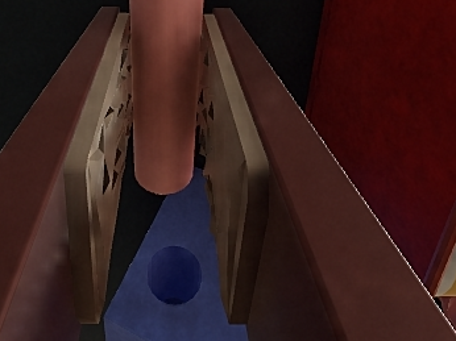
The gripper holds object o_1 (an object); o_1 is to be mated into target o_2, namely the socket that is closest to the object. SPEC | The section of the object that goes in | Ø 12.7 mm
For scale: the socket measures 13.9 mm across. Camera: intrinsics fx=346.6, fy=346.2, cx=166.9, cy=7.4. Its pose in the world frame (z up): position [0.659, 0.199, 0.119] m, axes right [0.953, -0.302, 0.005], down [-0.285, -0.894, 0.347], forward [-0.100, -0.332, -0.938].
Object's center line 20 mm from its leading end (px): [165, 96]
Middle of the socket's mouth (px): [174, 273]
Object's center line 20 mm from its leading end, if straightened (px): [163, 96]
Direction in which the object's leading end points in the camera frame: [-0.02, 0.94, 0.34]

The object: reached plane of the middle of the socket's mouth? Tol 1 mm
No
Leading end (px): [163, 175]

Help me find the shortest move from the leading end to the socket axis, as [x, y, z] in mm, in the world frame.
[2.6, -0.8, -1.2]

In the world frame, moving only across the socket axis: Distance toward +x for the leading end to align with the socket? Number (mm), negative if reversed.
2.6
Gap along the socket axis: 33.6 mm
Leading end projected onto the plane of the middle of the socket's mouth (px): [163, 278]

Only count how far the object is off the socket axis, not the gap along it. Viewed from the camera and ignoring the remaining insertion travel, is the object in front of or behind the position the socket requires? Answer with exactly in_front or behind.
in_front
